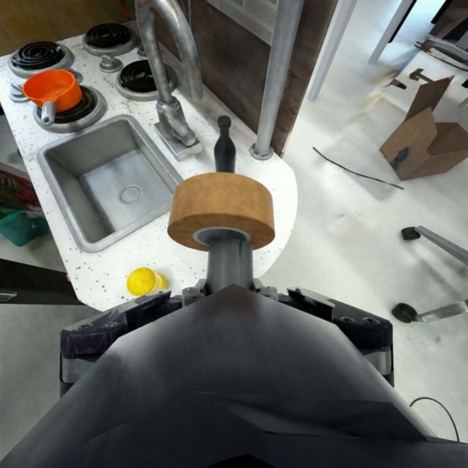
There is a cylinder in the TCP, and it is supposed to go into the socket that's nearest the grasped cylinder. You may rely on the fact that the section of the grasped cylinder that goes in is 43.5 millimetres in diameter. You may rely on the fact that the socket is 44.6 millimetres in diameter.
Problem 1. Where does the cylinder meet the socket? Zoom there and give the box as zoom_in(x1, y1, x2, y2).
zoom_in(170, 200, 280, 310)
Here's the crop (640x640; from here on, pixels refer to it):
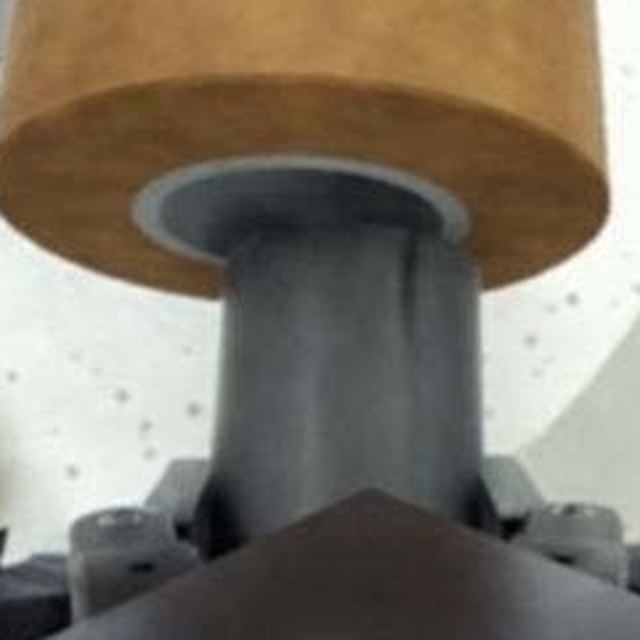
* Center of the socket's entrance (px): (301, 224)
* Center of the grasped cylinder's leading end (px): (352, 267)
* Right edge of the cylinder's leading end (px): (479, 271)
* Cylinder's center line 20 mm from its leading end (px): (350, 384)
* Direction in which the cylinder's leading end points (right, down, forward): [0.01, -0.92, 0.38]
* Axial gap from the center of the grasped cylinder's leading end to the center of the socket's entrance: 1 mm
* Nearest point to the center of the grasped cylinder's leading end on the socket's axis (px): (301, 233)
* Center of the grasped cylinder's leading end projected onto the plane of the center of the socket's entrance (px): (352, 259)

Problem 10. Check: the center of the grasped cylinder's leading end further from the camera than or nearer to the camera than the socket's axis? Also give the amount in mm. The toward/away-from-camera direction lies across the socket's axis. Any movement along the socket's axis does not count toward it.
16 mm further

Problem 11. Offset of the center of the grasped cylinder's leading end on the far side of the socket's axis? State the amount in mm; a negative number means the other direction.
16

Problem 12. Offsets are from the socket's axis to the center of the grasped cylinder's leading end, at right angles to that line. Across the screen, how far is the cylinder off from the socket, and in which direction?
9 mm to the right

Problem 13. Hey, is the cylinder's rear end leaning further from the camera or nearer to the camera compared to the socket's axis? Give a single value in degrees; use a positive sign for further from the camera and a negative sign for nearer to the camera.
0
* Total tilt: 0°
